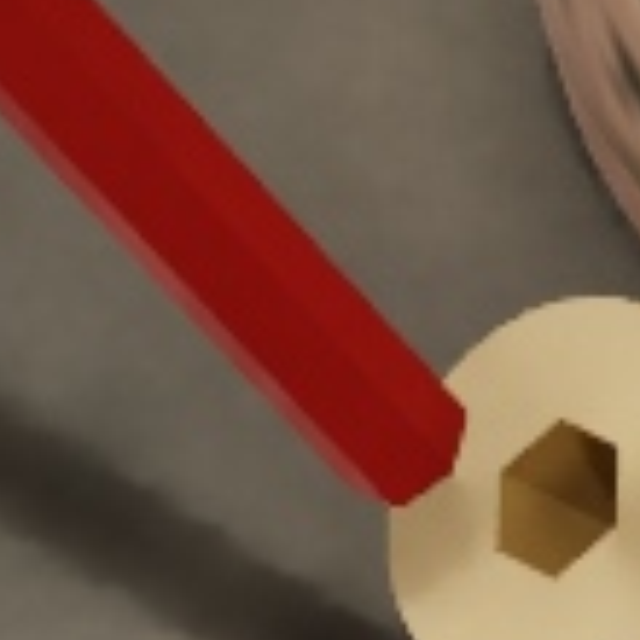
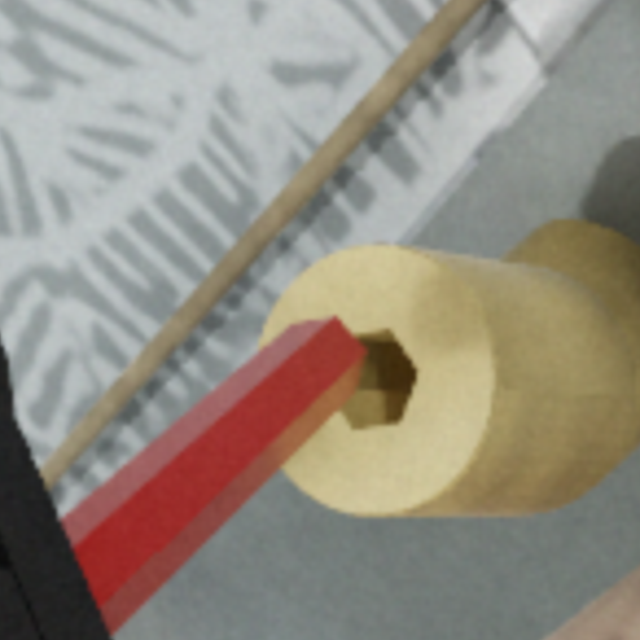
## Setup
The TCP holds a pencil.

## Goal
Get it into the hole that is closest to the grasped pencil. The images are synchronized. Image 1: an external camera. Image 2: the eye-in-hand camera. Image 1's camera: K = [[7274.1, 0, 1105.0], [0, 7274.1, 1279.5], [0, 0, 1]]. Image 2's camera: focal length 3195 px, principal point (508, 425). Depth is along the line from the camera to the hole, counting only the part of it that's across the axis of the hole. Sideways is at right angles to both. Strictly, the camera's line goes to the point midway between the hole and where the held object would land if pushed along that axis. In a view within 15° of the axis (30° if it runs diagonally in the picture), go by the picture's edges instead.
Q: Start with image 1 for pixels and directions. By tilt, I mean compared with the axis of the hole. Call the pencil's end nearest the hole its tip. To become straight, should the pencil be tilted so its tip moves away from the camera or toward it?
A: It should be tilted so its tip moves away from the camera.
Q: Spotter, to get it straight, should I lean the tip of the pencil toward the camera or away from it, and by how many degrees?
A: Away from the camera, 11°
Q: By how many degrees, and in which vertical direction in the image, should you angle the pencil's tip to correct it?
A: 17° up
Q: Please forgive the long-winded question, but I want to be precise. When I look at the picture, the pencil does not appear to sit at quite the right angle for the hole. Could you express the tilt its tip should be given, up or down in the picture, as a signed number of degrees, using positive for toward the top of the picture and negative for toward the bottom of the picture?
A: +17°
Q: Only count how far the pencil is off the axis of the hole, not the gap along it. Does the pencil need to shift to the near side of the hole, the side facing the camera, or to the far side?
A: near
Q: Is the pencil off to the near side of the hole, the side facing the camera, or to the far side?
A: far
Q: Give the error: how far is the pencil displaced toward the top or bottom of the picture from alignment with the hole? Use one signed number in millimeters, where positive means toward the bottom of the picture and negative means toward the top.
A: +1.4 mm
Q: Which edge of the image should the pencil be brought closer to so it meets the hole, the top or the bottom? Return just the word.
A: top
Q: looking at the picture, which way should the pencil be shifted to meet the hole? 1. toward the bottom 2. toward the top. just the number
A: 2
